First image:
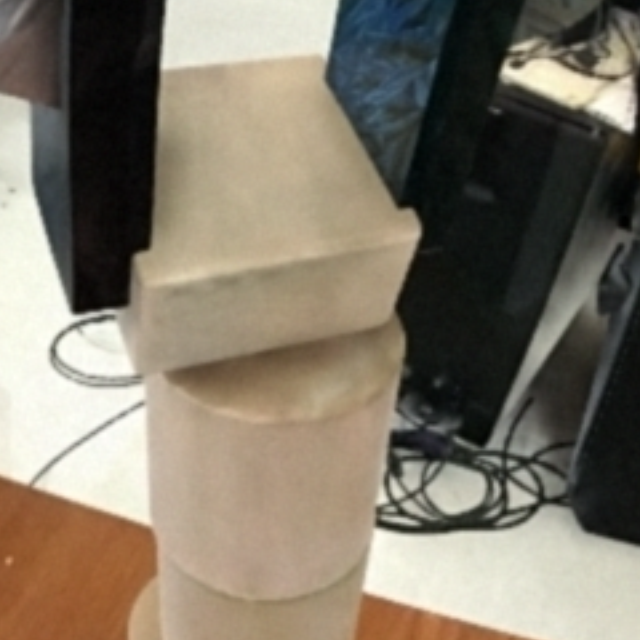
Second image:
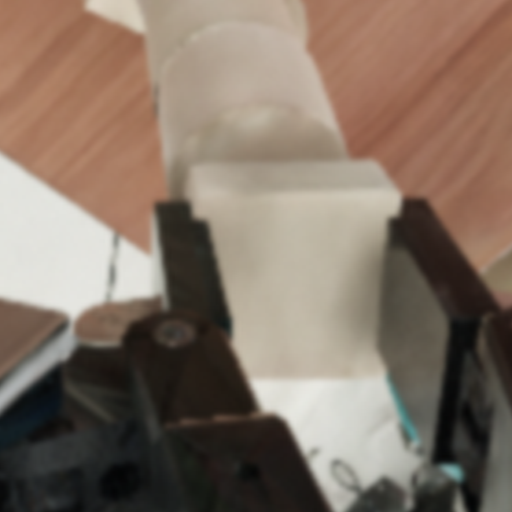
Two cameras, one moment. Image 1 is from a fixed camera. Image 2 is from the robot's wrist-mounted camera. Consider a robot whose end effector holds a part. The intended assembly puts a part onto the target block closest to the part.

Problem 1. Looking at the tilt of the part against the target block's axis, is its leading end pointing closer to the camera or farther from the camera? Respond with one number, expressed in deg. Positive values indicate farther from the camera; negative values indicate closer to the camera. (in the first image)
+11

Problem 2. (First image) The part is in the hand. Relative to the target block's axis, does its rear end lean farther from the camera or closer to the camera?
closer

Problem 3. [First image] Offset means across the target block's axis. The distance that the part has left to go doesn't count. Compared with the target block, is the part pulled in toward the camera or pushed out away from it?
Pushed out

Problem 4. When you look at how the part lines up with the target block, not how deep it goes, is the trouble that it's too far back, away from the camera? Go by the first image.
Yes

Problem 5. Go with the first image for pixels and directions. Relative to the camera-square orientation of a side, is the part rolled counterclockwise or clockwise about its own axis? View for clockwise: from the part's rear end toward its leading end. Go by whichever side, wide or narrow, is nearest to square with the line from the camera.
counterclockwise

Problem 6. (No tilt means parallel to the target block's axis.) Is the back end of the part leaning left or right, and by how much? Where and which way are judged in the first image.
Right, 5°

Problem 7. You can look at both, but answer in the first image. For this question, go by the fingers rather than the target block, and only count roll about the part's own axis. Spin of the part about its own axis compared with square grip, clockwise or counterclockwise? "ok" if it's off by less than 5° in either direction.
ok
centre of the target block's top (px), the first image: [275, 326]
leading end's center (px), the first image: [226, 249]
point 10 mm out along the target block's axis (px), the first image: [281, 251]
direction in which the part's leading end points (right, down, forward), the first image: [-0.21, 0.60, 0.77]
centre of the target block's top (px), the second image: [259, 186]
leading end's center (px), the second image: [277, 250]
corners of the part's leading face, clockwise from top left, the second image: [184, 161], [377, 158], [365, 335], [182, 338]
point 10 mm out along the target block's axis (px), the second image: [269, 221]
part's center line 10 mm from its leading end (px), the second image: [287, 276]
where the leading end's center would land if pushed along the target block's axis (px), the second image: [272, 233]
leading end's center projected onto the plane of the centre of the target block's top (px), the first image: [224, 282]

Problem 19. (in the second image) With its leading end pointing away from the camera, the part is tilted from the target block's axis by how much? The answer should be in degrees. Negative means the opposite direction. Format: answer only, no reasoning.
+12

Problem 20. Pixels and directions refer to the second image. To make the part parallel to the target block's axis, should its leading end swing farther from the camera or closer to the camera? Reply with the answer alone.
closer
